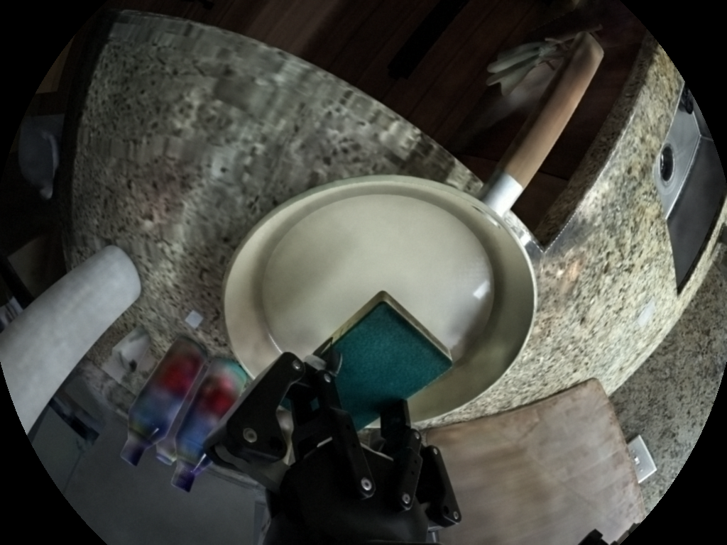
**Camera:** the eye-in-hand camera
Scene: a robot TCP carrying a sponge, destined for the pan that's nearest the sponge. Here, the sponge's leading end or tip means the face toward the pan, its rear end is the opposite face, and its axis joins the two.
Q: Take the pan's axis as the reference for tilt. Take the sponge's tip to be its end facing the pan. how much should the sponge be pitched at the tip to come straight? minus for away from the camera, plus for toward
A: +10°
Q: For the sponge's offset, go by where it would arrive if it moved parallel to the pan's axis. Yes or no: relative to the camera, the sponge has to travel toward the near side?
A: No
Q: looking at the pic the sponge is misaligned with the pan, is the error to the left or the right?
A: to the left
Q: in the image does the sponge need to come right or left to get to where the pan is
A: right
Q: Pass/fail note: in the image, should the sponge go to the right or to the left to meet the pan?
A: To the right
